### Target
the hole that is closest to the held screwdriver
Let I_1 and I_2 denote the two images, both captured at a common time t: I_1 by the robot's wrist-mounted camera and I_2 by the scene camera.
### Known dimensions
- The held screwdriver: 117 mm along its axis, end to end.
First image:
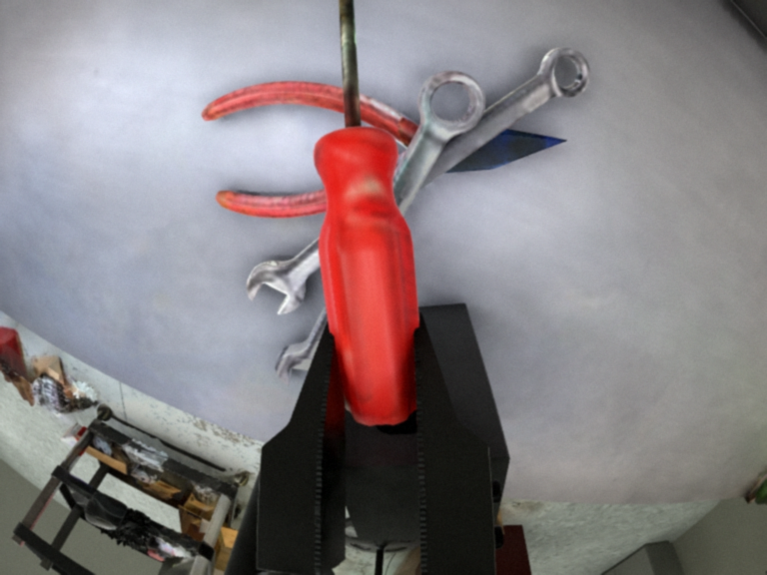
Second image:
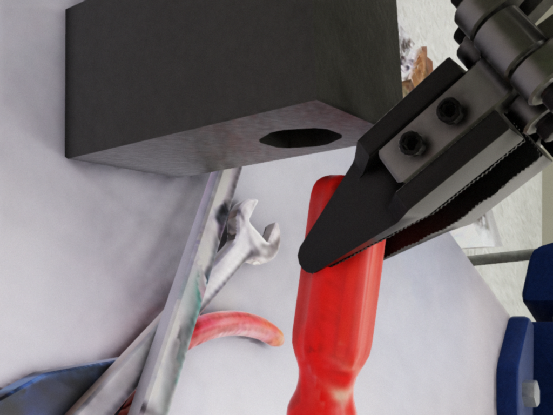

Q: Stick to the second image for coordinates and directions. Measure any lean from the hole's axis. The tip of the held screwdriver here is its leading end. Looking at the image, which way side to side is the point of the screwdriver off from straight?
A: Right

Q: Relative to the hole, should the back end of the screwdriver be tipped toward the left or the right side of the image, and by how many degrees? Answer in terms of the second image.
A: Toward the right side, 11 degrees

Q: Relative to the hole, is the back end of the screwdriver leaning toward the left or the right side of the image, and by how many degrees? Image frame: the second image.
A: Toward the left side, 11 degrees

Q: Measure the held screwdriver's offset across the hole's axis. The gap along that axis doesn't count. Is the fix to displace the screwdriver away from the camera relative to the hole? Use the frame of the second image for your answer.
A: Yes

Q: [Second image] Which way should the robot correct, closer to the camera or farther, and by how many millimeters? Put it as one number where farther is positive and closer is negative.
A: +3.1 mm

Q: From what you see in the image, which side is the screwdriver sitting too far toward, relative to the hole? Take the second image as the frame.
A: The right

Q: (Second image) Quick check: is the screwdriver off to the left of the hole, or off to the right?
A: It's off to the right.

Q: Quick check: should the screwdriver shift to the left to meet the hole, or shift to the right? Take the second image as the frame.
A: It should shift to the left.

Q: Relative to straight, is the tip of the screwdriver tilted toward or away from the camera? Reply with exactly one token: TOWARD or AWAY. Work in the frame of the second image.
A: TOWARD
